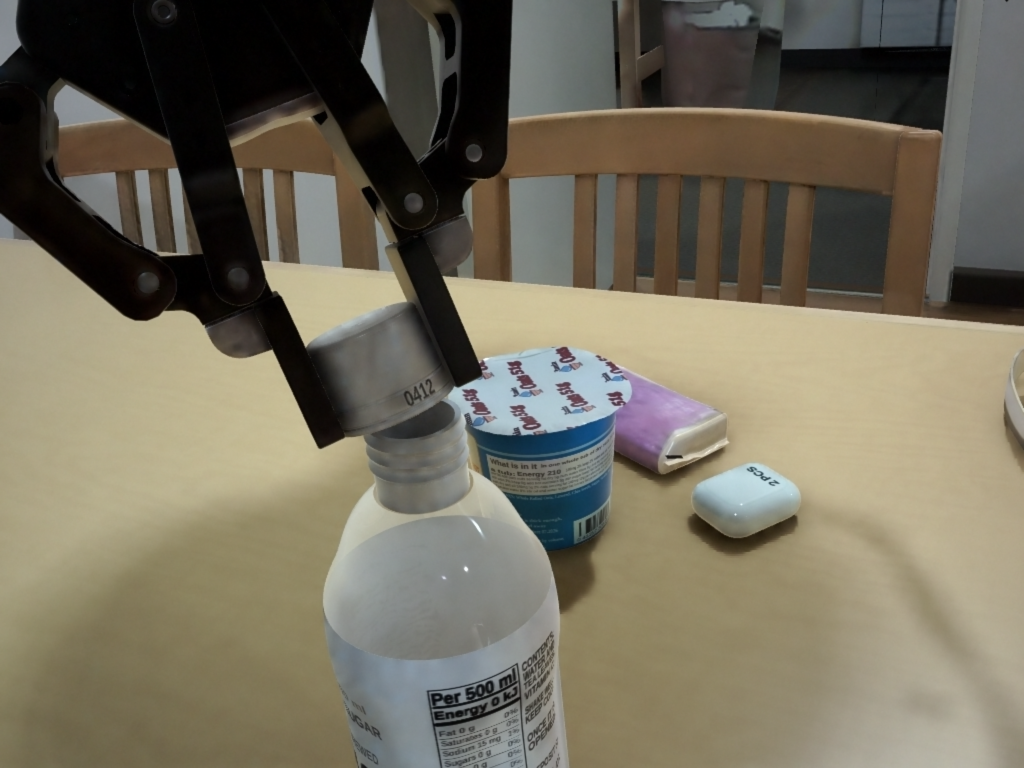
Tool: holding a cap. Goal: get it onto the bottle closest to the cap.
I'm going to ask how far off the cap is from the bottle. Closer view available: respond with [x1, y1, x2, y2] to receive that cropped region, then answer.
[290, 320, 490, 520]
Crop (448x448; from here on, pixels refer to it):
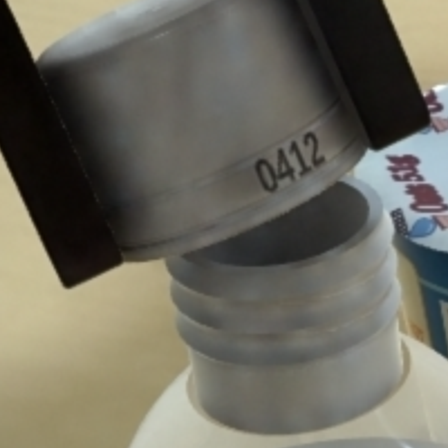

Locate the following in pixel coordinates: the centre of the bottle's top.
(275, 219)

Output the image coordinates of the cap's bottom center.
(238, 197)

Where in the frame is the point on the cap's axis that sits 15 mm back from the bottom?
(185, 77)

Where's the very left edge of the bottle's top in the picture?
(166, 236)

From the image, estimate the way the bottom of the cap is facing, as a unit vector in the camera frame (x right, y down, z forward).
[0.36, 0.90, 0.25]

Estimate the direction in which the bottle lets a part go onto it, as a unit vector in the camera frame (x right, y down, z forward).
[0.09, 0.89, 0.45]

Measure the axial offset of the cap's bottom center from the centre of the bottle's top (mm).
5.4

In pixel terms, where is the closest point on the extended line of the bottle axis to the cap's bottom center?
(269, 177)

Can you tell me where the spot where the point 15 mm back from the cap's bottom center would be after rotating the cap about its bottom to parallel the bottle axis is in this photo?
(218, 77)

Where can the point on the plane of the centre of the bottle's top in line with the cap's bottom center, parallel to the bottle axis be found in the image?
(244, 239)

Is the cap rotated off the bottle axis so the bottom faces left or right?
Right

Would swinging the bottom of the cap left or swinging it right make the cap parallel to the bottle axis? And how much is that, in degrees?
14° left

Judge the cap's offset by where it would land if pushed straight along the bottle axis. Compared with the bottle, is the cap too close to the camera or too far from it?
Too close

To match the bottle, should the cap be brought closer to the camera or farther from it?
Farther

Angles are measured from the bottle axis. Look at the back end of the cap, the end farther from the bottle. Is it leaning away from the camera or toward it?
Away

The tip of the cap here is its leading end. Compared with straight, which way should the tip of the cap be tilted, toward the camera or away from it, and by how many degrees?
Away from the camera, 13°
